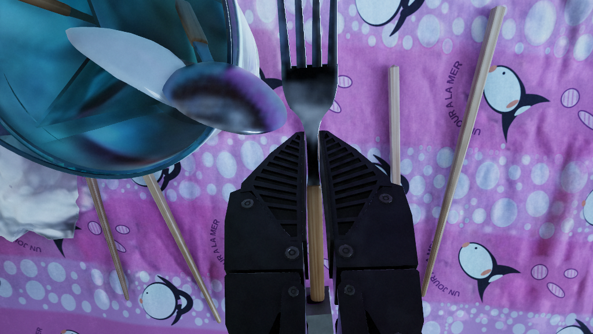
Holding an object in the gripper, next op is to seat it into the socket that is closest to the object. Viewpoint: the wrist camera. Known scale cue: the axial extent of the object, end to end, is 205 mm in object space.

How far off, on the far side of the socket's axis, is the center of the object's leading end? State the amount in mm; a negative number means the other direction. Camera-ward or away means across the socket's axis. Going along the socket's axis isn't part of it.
-0.5

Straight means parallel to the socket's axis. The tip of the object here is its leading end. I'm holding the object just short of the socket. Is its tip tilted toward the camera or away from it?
Away from the camera.

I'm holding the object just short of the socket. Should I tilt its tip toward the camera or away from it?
Toward the camera.

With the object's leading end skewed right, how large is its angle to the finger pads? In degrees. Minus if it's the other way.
0.0

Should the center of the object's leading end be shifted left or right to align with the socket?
Left

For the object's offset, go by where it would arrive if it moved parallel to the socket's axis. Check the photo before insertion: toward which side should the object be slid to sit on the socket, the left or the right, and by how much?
The left, 2.9 mm

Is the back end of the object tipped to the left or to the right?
right

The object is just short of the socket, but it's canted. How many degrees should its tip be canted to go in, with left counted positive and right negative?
-3.1°

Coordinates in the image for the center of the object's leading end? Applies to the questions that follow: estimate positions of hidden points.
x=317, y=298

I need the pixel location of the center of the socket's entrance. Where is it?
x=313, y=299

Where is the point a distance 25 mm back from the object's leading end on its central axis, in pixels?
x=316, y=277

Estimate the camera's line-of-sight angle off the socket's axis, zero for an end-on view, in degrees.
38.0

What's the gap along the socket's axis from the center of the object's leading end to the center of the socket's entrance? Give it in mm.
0.5 mm

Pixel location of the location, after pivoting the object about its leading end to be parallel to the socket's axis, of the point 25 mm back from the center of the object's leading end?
x=314, y=274

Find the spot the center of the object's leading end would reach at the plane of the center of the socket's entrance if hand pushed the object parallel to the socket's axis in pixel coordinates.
x=317, y=299
